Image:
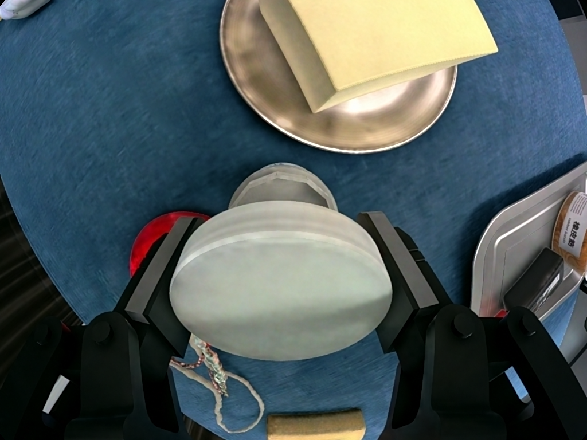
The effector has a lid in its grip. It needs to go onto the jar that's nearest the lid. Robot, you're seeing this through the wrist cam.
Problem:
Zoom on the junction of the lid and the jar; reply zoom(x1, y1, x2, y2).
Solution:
zoom(110, 110, 420, 420)
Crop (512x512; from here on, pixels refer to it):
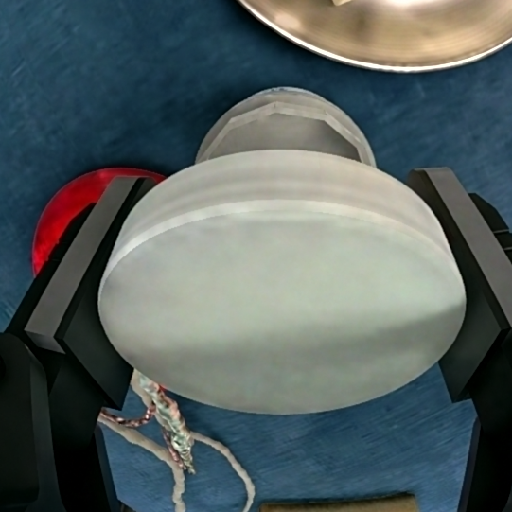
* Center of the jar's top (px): [284, 201]
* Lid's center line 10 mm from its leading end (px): [282, 345]
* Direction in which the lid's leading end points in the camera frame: [-0.04, -0.60, 0.80]
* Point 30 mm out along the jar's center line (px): [283, 262]
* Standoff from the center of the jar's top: 38.4 mm
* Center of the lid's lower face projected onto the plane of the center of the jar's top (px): [283, 202]
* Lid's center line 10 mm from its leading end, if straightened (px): [281, 330]
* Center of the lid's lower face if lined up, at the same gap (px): [283, 289]
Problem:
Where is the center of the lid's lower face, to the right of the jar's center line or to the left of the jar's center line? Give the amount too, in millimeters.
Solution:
0.2 mm left
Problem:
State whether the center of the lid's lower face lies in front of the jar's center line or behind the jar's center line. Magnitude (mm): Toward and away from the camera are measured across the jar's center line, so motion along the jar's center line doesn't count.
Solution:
0.3 mm behind
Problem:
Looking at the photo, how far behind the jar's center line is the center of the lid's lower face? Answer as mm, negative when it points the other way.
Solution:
0.3
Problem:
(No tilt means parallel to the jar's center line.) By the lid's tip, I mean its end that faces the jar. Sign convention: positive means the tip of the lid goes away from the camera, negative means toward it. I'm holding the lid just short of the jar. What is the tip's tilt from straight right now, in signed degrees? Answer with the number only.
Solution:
-19
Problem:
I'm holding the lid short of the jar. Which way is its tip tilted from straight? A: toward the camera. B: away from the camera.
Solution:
A
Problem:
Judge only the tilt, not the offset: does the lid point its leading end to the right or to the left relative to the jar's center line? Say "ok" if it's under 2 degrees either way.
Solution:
ok
